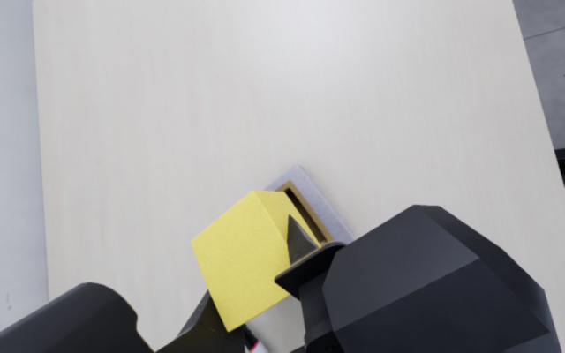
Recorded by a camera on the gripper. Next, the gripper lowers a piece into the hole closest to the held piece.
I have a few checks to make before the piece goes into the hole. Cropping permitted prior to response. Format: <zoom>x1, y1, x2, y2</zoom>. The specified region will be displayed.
<zoom>220, 170, 390, 340</zoom>
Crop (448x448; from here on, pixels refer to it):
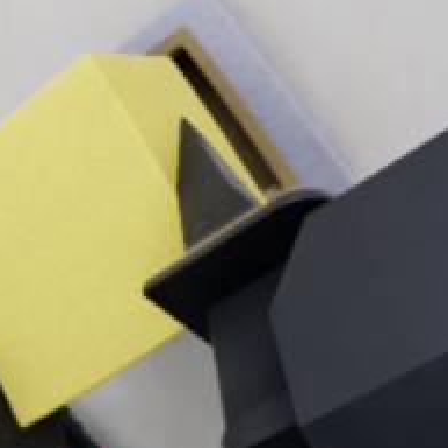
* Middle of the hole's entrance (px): (164, 163)
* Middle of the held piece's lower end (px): (149, 182)
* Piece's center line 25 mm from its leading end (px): (118, 201)
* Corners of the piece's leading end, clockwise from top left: (39, 154), (170, 54), (279, 216), (127, 313)
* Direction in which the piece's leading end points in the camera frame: [0.33, 0.09, 0.94]
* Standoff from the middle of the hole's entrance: 15 mm
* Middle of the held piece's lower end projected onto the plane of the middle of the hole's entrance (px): (161, 171)
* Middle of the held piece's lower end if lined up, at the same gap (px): (153, 174)

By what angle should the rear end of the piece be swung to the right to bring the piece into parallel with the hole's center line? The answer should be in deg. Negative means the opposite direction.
+4

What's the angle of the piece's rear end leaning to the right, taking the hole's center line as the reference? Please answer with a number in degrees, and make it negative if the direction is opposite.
-4

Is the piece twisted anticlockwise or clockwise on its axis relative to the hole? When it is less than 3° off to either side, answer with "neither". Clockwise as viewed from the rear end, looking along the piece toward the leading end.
neither

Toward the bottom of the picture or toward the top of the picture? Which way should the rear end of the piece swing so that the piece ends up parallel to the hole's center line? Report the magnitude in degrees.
3° down

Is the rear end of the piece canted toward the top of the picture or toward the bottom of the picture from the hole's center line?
Up

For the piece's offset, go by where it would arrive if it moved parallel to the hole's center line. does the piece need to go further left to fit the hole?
no

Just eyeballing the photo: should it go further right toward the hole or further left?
It should go further right.

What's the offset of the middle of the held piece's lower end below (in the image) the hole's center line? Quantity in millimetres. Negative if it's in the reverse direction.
+3

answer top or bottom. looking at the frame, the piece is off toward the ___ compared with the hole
bottom
